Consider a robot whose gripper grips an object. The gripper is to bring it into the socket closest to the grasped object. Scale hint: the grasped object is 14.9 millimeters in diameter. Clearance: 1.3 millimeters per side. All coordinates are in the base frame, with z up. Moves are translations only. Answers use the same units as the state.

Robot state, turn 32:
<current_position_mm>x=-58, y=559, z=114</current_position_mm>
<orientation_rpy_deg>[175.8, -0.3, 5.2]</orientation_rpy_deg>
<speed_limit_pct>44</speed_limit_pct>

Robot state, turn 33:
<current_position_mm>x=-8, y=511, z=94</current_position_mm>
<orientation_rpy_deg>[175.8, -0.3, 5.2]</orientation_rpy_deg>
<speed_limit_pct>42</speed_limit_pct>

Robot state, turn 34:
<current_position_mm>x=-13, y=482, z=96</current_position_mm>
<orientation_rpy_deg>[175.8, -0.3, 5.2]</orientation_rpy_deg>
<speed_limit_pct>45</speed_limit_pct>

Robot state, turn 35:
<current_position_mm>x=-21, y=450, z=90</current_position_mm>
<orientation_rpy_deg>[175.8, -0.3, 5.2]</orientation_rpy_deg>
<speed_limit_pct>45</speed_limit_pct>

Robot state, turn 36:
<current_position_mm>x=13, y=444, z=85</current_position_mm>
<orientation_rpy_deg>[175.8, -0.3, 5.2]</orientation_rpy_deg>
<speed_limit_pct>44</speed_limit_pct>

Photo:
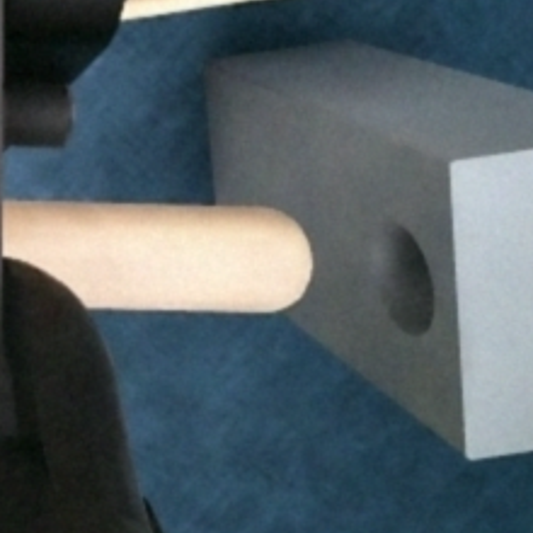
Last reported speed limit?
44%
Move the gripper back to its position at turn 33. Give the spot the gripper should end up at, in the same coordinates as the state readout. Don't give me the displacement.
x=-8, y=511, z=94
